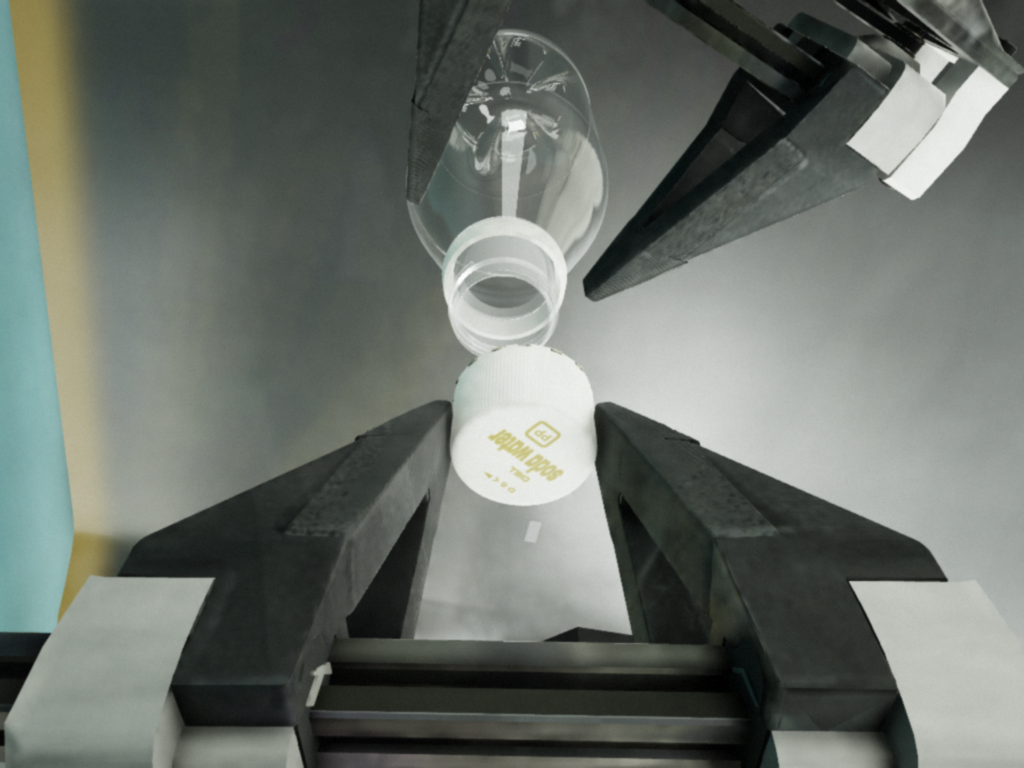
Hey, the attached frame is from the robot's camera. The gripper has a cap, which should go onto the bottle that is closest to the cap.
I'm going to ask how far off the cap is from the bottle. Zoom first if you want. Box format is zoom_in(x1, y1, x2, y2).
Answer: zoom_in(340, 210, 680, 550)
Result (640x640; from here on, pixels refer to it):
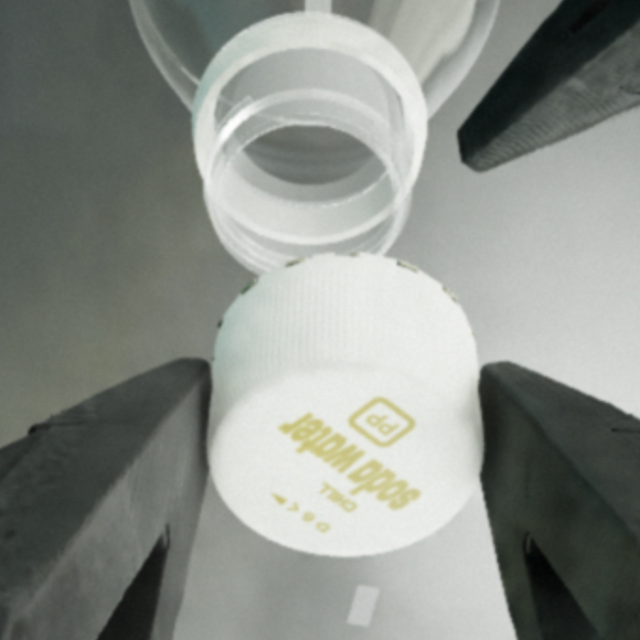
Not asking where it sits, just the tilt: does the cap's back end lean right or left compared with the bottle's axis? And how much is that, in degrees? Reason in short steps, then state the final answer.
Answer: Leading end at (345, 356)
10 mm back along its center line: (345, 414)
If it were straight, that would be at (345, 408)
The difference has a component of 0.6 px left
At about 9.04 px/mm, that's 0.6 / 9.04 = 0.1 mm
Its back end leans asin(0.1 / 10) = 1° that way, so its leading end points right
=> left, 1°
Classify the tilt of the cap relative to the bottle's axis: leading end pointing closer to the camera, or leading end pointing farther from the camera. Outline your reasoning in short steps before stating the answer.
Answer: If it were straight, the cap would be seen about 35° from end-on
It's seen about 40° from end-on
Its back end leans 40 - 35 = 5° farther from the camera, so its leading end points closer to the camera
=> closer
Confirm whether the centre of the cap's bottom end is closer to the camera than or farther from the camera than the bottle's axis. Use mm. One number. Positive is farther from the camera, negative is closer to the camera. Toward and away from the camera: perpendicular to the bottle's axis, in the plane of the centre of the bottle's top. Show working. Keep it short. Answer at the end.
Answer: Leading end at (345, 356), bottle at (307, 203)
Gap along the axis ≈ 19.8 mm
Pushed straight on, it lands at (344, 267)
Its miss has a component of 63.5 px farther from the camera
Scale that way ≈ 6.9 px/mm
Offset = 63.5 / 6.9 = 9.2 mm
=> 9.2
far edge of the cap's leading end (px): (343, 453)
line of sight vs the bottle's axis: 29°
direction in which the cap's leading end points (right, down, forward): [0.01, -0.62, 0.78]
